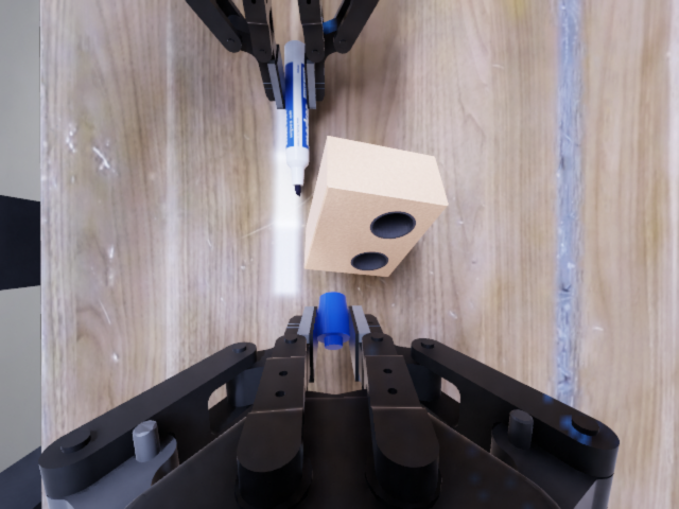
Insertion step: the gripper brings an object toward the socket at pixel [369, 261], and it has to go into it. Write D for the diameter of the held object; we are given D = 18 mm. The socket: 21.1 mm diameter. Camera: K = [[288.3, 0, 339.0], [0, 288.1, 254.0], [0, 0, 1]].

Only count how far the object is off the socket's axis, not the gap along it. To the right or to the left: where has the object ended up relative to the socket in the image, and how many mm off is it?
To the left, 23.0 mm
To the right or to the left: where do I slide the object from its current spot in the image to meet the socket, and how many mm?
To the right, 23.0 mm
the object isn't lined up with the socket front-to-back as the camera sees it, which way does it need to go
back, away from the camera
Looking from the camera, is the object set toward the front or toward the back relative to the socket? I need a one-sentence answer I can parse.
It is set toward the front.
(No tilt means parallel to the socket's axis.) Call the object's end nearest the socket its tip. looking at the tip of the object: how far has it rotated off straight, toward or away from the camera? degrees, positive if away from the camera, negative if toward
+4°
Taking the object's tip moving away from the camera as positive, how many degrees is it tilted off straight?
4°
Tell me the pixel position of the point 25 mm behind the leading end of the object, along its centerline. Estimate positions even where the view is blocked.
x=333, y=341
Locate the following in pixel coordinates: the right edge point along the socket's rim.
x=386, y=260
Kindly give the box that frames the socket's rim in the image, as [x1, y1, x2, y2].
[352, 252, 386, 269]
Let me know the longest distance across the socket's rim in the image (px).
34 px
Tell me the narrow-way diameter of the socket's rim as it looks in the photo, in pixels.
17 px
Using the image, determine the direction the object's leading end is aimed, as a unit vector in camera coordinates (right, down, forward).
[-0.03, -0.82, 0.58]
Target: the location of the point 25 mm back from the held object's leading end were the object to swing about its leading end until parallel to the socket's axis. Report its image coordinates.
x=333, y=342
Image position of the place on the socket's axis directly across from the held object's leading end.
x=372, y=300
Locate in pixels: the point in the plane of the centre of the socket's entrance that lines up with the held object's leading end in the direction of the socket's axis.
x=332, y=258
